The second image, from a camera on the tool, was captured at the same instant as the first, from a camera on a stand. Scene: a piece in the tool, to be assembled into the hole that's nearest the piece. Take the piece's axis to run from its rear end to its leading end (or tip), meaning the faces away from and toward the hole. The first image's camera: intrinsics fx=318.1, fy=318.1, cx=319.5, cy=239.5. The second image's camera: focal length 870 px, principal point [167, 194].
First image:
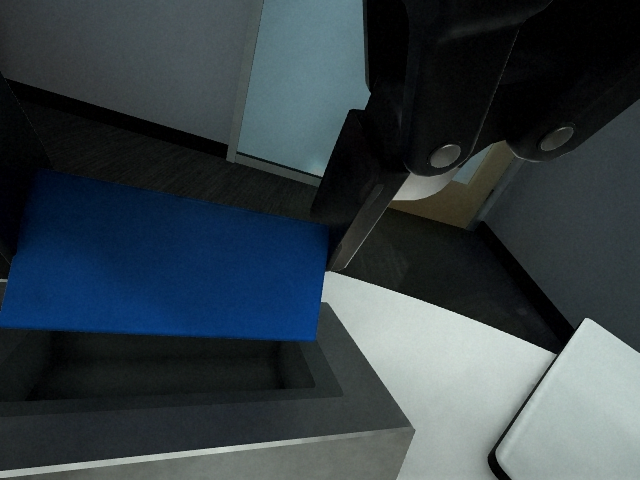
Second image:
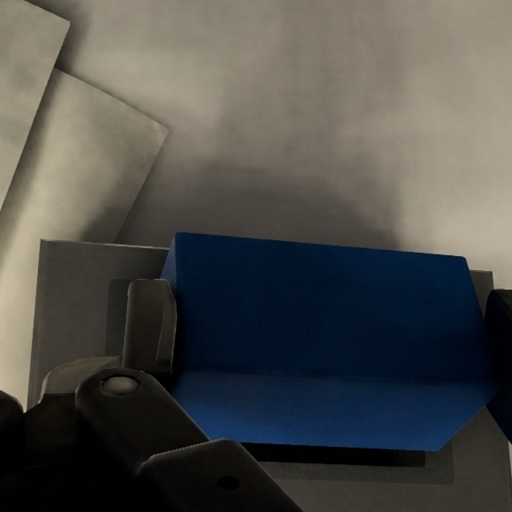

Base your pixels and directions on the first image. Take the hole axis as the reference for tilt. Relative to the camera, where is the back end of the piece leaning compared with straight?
Away from the camera
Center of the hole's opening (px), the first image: [180, 344]
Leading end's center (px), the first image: [183, 322]
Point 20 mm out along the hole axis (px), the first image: [190, 271]
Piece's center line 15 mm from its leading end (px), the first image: [194, 261]
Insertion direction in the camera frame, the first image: [-0.24, 0.94, 0.25]
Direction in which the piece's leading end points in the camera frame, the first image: [-0.14, 0.99, -0.09]
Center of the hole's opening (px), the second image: [280, 381]
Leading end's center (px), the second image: [290, 379]
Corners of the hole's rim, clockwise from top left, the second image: [137, 295], [416, 313], [426, 467], [130, 456]
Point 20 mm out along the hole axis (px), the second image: [309, 368]
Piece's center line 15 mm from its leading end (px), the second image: [313, 344]
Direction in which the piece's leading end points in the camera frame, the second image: [-0.19, 0.62, 0.76]
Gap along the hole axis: 6.6 mm
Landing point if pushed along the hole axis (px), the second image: [281, 383]
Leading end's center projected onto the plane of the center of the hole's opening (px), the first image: [180, 345]
